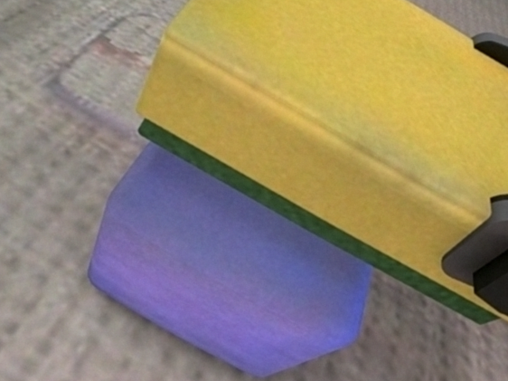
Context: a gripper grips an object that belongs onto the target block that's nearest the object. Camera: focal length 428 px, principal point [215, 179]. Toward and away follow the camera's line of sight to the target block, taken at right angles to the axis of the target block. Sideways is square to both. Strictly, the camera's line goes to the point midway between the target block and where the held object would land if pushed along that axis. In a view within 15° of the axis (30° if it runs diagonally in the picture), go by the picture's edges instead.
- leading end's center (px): [334, 143]
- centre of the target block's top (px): [275, 178]
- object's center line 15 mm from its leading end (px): [366, 109]
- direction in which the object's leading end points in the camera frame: [-0.34, 0.54, 0.76]
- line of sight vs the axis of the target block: 46°
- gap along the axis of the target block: 10 mm
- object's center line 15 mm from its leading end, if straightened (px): [366, 108]
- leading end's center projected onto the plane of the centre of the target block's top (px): [315, 165]
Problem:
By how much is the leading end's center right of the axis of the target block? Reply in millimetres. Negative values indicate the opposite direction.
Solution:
7
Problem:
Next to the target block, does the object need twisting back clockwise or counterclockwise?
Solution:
clockwise
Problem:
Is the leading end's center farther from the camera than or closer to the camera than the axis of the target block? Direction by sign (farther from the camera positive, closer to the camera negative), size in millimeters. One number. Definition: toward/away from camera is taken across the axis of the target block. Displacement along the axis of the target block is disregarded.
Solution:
16
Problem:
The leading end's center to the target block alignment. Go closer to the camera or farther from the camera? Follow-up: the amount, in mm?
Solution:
16 mm closer
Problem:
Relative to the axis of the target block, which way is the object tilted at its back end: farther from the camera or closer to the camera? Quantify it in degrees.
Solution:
1° closer
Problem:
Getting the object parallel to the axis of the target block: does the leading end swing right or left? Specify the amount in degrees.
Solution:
1° right
